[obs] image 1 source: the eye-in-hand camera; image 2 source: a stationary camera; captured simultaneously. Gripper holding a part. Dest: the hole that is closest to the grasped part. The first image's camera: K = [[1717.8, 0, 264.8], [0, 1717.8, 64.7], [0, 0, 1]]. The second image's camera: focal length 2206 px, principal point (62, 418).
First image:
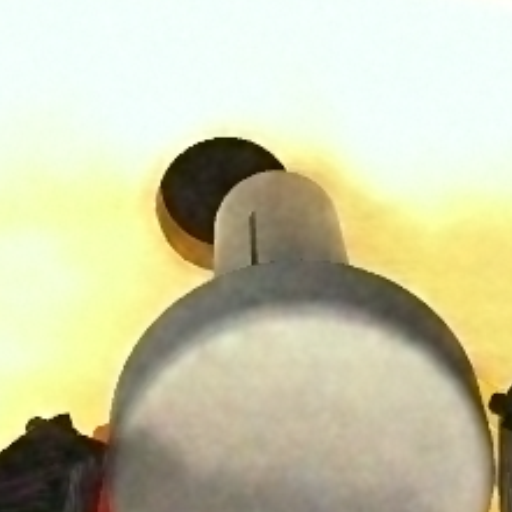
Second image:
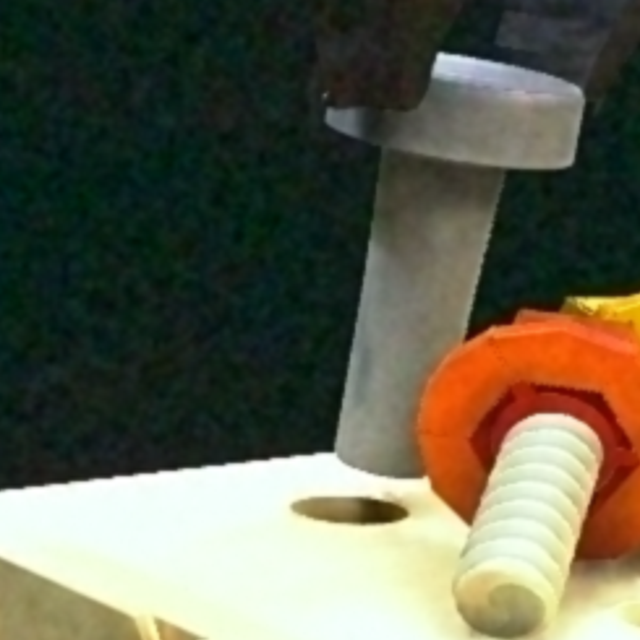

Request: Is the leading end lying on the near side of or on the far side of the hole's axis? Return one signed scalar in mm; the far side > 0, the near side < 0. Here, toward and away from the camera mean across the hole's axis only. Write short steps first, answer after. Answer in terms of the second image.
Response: The second image: leading end at (384, 462), hole at (349, 509)
The first image: leading end at (276, 227), hole at (226, 205)
Let g be the gap along the axis, d the offset away from the second image's camera, and s the offset to the right in the second image
s ≈ 4.3 mm
In the second image it looks 6.8 mm out along the axis: 0.97 g + 0.23 d = 6.8
In the first image it looks 5.7 mm across the axis (right is positive): 0.79 d + 0.61 s = 5.7
Solving: g = 6.1 mm, d = 3.9 mm
Final answer: +3.9
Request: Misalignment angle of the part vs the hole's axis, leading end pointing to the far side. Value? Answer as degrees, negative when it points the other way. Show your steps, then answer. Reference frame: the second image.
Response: If it were straight, the part would be seen about 78° from end-on
It's seen about 73° from end-on
Its rear end leans 78 - 73 = 5° to the near side, so its leading end points to the far side
Final answer: +5
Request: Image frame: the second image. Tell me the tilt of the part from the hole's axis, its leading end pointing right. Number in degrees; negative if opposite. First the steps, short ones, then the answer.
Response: Leading end at (384, 462)
50 mm back along its center line: (454, 106)
If it were straight, that would be at (408, 98)
The difference has a component of 45.9 px right
At about 7.66 px/mm, that's 45.9 / 7.66 = 6.0 mm
Its rear end leans asin(6.0 / 50) = 7° that way, so its leading end points left
Final answer: -7
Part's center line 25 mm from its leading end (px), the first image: (286, 326)
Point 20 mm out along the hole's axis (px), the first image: (226, 251)
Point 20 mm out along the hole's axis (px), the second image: (358, 366)
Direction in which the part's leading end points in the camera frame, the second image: [-0.14, 0.95, 0.29]
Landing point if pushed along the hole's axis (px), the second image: (381, 505)
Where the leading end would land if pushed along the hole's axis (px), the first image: (275, 214)
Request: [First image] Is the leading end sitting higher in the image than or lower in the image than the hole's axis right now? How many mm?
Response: Lower, 1.1 mm
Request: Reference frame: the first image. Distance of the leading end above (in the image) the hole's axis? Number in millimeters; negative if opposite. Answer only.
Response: -1.1
